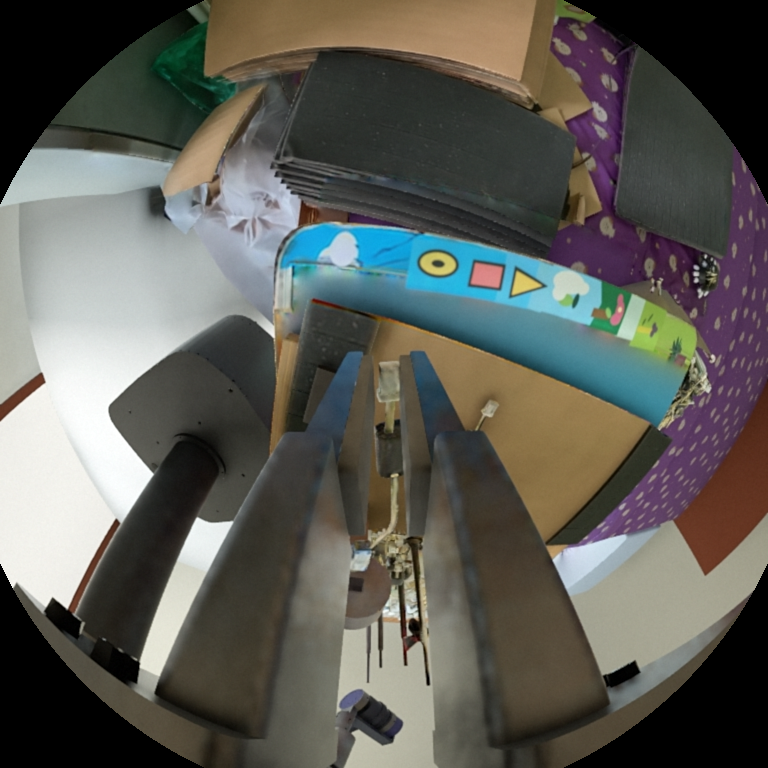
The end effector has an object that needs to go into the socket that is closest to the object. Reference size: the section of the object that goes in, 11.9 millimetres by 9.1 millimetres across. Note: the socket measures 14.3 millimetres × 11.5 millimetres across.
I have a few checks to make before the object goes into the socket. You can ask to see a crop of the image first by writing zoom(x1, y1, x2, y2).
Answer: zoom(310, 510, 410, 610)
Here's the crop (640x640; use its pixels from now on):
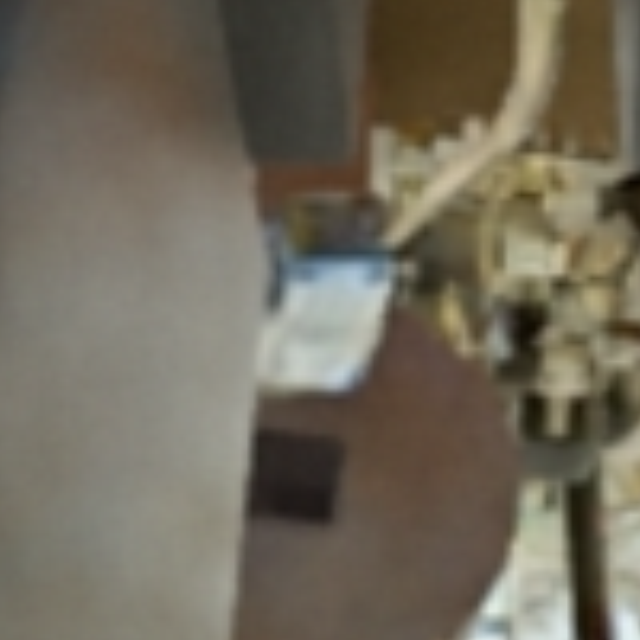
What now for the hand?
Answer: Twist the object 15.6 degrees clockwise, as seen from its rear end. Shift the object 3.4 mm closer to the camera. Then push it straight in.
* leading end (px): (299, 354)
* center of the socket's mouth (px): (280, 475)
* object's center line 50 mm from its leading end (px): (354, 107)
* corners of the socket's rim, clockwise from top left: (221, 422), (348, 437), (340, 527), (210, 512)
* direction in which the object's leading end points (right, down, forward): [-0.16, 0.86, 0.49]
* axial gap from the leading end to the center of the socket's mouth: 27.1 mm
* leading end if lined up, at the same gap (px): (297, 384)
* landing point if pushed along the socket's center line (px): (282, 448)
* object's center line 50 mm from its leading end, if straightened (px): (344, 105)
